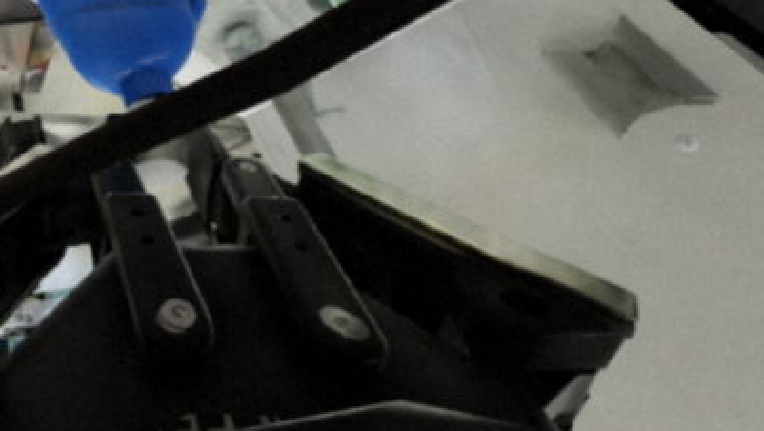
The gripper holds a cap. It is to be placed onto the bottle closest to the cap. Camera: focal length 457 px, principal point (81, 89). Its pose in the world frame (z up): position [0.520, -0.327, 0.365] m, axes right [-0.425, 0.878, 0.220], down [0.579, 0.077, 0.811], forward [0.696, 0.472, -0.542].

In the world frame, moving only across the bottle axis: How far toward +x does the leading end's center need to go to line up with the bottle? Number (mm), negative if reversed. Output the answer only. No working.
-2
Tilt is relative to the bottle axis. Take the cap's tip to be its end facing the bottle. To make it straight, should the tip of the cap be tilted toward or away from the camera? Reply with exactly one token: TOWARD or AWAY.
TOWARD
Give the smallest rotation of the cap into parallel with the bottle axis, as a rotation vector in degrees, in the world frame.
[-16, 1, 0]
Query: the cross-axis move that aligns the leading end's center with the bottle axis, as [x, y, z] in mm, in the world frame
[-2.2, -0.8, 0.0]
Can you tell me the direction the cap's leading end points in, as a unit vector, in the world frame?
[0.01, 0.28, -0.96]
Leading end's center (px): (154, 119)
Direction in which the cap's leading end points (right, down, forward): [0.03, -0.75, 0.66]
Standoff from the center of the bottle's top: 4 mm
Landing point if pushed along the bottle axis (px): (150, 109)
